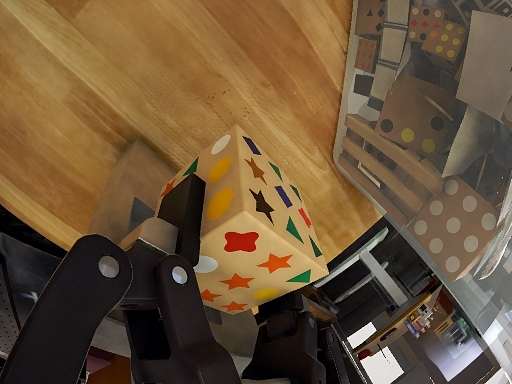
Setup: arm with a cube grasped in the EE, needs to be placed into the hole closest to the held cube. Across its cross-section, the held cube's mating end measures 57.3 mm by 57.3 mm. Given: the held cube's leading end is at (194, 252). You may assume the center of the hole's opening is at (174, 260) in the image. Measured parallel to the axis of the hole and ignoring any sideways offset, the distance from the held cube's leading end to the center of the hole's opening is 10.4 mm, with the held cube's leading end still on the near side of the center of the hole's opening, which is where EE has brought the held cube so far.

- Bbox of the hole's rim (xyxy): [120, 195, 223, 326]
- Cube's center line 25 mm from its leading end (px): (227, 231)
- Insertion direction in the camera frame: [-0.78, 0.62, 0.11]
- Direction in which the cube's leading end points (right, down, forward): [-0.78, 0.53, 0.34]
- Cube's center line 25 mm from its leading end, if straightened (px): (229, 225)
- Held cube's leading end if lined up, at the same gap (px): (187, 250)
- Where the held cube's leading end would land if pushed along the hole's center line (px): (180, 262)

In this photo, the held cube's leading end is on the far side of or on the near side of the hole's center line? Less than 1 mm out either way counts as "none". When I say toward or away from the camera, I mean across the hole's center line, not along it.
Far side

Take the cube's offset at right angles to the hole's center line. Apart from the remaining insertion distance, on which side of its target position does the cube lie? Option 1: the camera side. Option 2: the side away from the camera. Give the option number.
2

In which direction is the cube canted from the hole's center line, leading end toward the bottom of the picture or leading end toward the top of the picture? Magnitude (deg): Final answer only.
4° up

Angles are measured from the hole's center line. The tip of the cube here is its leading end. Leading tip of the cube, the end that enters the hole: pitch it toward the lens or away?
Toward the lens

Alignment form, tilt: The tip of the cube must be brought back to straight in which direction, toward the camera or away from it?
The tip must be brought back 14° toward the camera.
